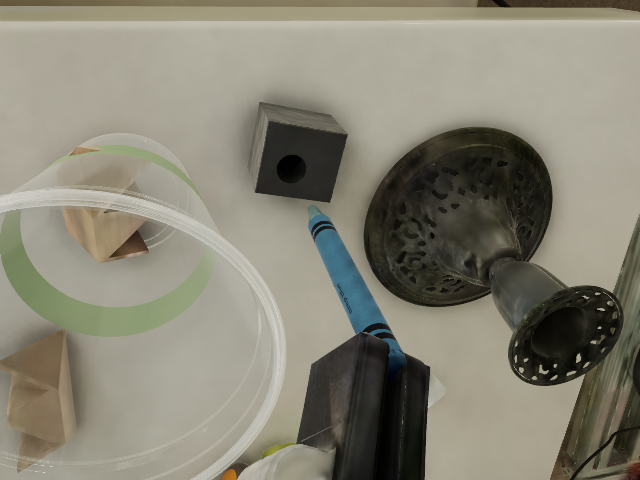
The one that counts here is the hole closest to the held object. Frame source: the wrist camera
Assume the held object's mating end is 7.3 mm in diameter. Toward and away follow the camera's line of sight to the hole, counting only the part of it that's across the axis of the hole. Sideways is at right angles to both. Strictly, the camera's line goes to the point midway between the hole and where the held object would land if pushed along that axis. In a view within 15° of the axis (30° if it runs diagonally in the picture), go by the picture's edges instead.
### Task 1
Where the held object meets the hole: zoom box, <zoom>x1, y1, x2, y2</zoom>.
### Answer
<zoom>230, 130, 370, 270</zoom>
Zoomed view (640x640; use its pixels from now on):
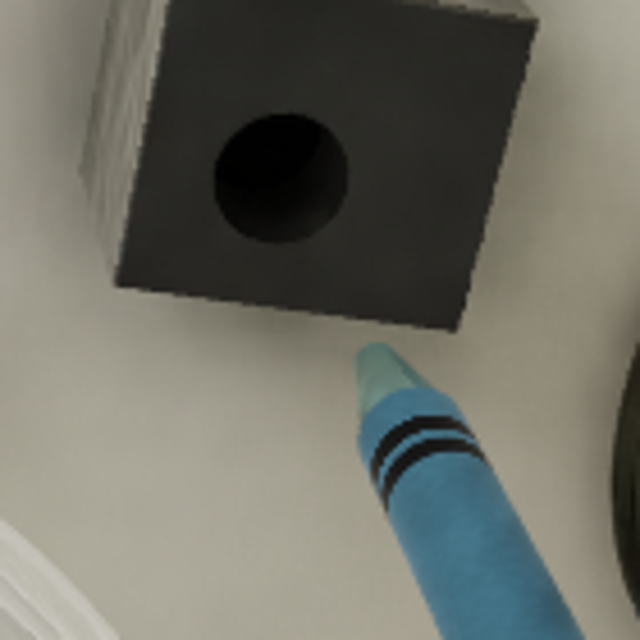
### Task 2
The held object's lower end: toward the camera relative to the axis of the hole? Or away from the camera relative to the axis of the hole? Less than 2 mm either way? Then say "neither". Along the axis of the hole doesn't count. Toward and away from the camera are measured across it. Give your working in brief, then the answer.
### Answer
Leading end at [373, 360], hole at [281, 179]
Gap along the axis ≈ 22.5 mm
Pushed straight in, it lands at [318, 246]
Its miss has a component of 75.9 px away from the camera
Scale that way ≈ 11.33 px/mm
Offset = 75.9 / 11.33 = 6.7 mm
So: away
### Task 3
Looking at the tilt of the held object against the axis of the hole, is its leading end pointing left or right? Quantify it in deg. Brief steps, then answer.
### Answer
Leading end at [373, 360]
30 mm back along its center line: [472, 558]
If it were straight, that would be at [468, 556]
The difference has a component of 2.1 px right
At about 15.66 px/mm, that's 2.1 / 15.66 = 0.1 mm
Its rear end leans asin(0.1 / 30) = 0° that way
So: 0°
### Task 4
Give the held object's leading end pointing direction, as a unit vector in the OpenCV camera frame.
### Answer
[-0.22, -0.47, 0.85]
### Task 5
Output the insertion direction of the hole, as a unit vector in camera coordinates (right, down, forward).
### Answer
[-0.22, -0.47, 0.86]
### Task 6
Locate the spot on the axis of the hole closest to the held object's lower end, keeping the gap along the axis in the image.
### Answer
[334, 288]
